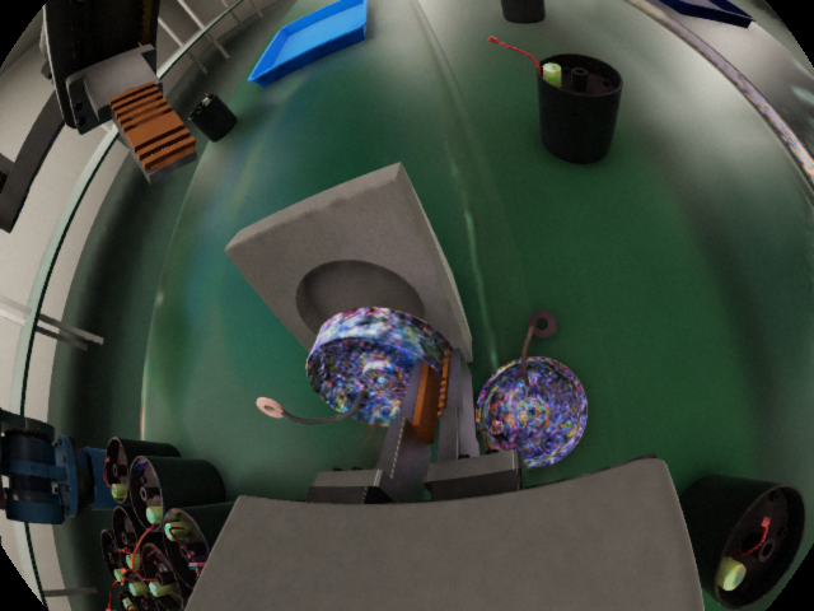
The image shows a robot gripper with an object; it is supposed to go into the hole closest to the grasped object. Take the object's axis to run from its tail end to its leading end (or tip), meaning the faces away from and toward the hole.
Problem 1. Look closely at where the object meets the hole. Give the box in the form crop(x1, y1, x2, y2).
crop(230, 120, 590, 480)
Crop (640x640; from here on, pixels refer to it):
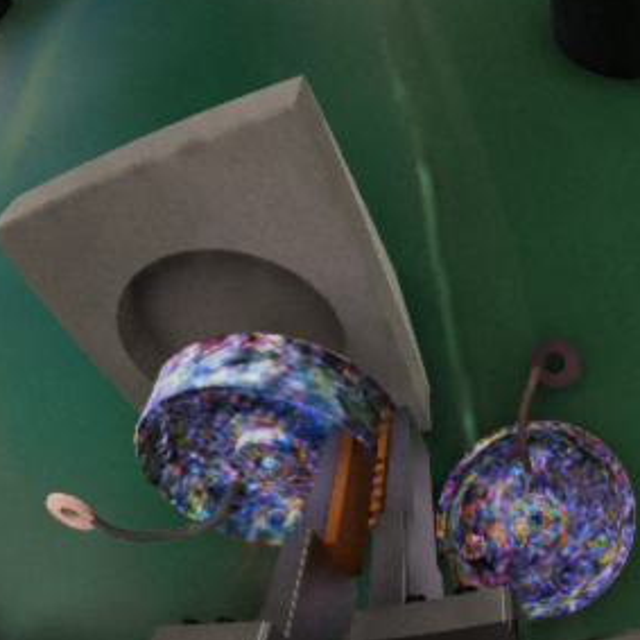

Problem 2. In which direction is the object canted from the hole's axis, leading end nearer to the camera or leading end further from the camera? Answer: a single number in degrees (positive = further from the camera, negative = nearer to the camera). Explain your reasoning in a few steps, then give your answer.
If it were straight, the object would be seen about 54° from end-on
It's seen about 50° from end-on
Its tail end leans 54 - 50 = 4° nearer to the camera, so its leading end points further from the camera
=> +4

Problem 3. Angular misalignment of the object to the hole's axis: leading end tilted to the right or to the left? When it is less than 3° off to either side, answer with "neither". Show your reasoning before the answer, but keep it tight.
Leading end at [276, 426]
20 mm back along its center line: [262, 481]
If it were straight, that would be at [267, 485]
The difference has a component of 6.1 px to the left
At about 3.69 px/mm, that's 6.1 / 3.69 = 1.7 mm
Its tail end leans asin(1.7 / 20) = 5° that way, so its leading end points to the right
=> Right

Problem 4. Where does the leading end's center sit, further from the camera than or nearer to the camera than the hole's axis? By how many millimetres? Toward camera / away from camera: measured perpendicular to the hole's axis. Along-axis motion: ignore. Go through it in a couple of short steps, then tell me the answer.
Leading end at [276, 426], hole at [228, 344]
Gap along the axis ≈ 33.8 mm
Pushed straight in, it lands at [289, 344]
Its miss has a component of 12.9 px nearer to the camera
Scale that way ≈ 2.05 px/mm
Offset = 12.9 / 2.05 = 6.3 mm
=> Nearer, 6.3 mm

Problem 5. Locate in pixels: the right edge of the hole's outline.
[343, 369]

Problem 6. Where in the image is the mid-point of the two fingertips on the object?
[379, 439]

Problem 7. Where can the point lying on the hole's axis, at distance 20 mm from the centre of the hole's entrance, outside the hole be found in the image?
[216, 390]

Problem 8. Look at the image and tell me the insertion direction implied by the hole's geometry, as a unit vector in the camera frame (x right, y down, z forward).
[0.08, -0.70, 0.71]

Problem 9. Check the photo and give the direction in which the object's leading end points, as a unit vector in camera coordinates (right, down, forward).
[0.15, -0.62, 0.77]

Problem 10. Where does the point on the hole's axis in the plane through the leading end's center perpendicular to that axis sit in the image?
[208, 425]
